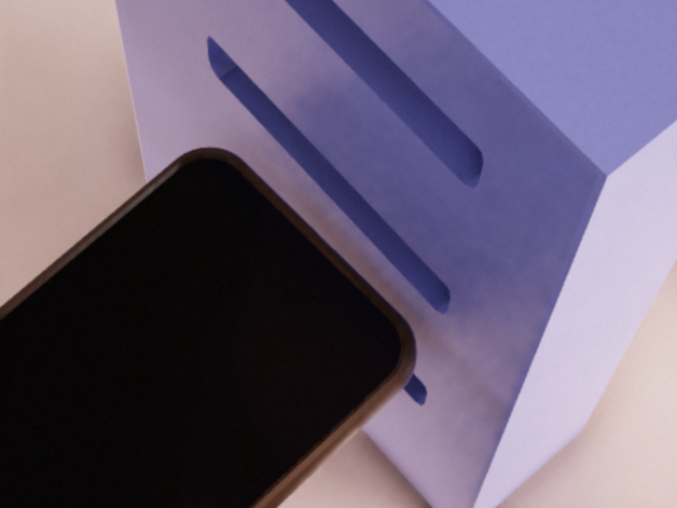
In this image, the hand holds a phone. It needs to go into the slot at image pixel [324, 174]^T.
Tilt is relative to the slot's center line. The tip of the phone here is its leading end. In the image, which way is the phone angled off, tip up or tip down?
Tip up

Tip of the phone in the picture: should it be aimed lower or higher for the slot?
lower

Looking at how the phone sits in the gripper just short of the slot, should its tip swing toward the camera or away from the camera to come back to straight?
Its tip should swing 4° away from the camera.

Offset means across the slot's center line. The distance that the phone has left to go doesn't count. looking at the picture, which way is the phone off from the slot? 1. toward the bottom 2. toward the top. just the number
1

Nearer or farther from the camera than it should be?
farther

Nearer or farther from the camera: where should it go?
nearer

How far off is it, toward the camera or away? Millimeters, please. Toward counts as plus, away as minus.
-18.6 mm
